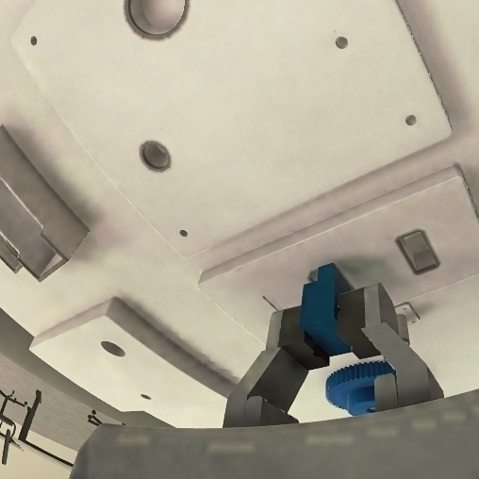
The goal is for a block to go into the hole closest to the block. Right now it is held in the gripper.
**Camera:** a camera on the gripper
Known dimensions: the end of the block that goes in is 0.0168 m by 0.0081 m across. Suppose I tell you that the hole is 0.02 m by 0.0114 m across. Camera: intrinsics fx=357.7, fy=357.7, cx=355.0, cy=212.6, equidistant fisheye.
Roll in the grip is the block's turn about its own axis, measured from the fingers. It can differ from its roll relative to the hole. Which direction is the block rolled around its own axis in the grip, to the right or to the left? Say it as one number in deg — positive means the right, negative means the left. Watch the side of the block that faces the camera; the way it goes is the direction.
0
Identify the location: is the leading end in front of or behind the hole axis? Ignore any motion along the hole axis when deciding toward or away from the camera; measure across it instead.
in front
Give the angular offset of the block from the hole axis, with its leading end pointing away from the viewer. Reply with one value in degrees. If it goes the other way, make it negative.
0
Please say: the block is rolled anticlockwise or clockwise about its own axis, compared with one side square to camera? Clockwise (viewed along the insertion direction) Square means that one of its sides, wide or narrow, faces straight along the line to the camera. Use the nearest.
anticlockwise
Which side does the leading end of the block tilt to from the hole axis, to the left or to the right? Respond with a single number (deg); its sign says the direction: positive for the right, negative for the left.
1
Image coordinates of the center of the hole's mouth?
(332, 285)
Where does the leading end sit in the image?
(333, 279)
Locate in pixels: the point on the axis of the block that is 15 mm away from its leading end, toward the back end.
(332, 312)
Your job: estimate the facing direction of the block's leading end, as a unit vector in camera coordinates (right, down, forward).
[-0.01, -0.61, 0.80]
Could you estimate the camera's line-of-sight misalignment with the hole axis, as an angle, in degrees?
49°
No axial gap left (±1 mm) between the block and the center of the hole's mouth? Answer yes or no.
no
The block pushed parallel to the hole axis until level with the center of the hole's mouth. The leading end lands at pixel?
(333, 267)
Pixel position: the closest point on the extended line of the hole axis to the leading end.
(331, 297)
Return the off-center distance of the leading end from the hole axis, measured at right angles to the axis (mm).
10.7 mm
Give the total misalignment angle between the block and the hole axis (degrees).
1°
